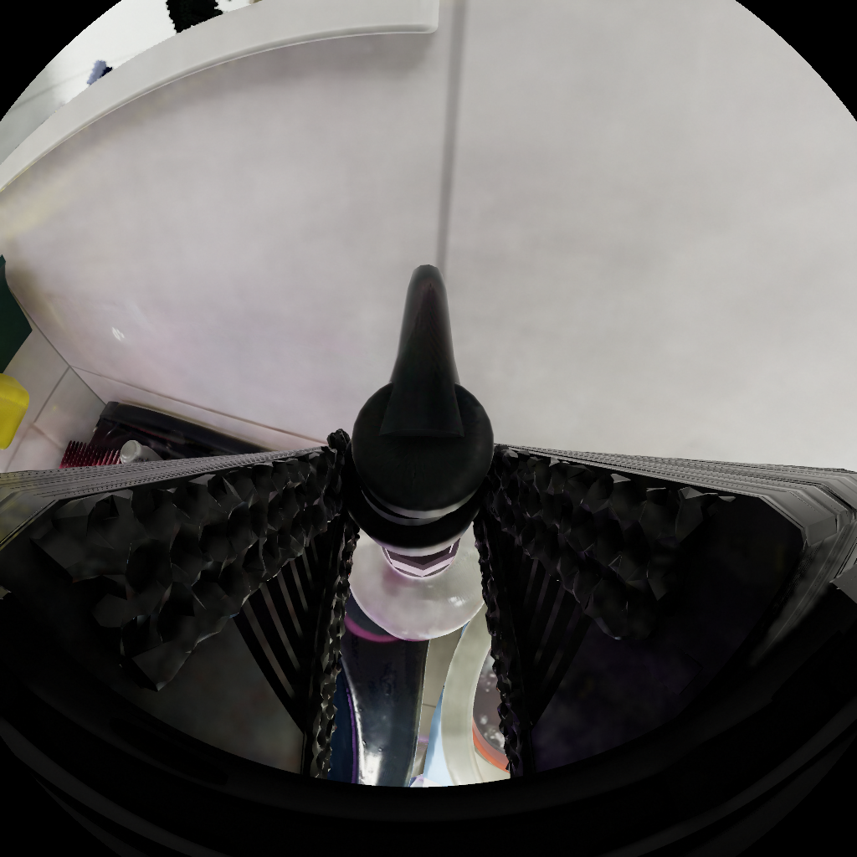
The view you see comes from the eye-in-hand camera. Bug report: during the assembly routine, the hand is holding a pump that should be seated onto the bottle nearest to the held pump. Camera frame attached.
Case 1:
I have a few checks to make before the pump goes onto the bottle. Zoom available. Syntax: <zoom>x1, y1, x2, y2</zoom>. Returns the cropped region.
<zoom>230, 300, 550, 620</zoom>
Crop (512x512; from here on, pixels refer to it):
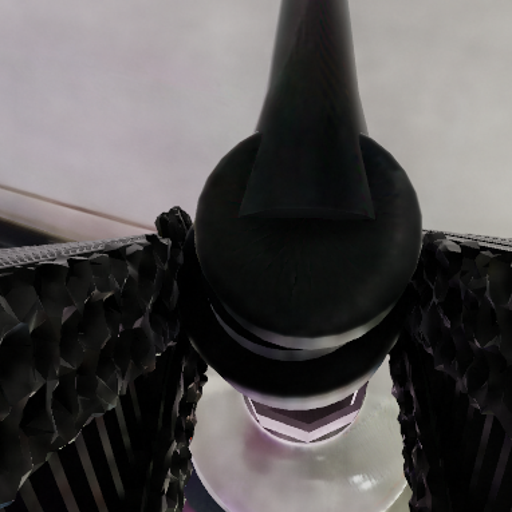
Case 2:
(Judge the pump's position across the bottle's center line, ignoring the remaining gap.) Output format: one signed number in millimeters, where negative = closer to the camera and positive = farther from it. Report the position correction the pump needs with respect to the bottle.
-3.2
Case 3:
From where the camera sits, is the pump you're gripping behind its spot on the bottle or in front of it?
Behind
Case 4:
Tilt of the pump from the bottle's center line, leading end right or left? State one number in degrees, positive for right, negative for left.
0.8
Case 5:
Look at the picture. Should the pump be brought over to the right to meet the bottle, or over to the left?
right
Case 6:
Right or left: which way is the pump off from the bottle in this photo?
It's off to the left.
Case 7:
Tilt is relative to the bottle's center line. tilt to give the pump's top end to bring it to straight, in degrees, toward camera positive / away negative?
-7.8°
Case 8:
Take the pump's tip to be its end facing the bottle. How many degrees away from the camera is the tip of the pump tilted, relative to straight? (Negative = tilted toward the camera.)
7.8°
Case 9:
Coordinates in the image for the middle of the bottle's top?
(305, 363)
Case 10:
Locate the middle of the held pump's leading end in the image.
(296, 308)
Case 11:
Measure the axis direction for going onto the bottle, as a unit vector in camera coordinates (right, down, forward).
[-0.04, 0.51, 0.86]
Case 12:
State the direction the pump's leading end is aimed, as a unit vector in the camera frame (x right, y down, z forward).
[-0.02, 0.39, 0.92]
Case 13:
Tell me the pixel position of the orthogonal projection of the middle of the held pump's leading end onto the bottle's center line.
(307, 328)
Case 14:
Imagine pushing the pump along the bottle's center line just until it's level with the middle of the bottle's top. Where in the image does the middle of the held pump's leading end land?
(295, 346)
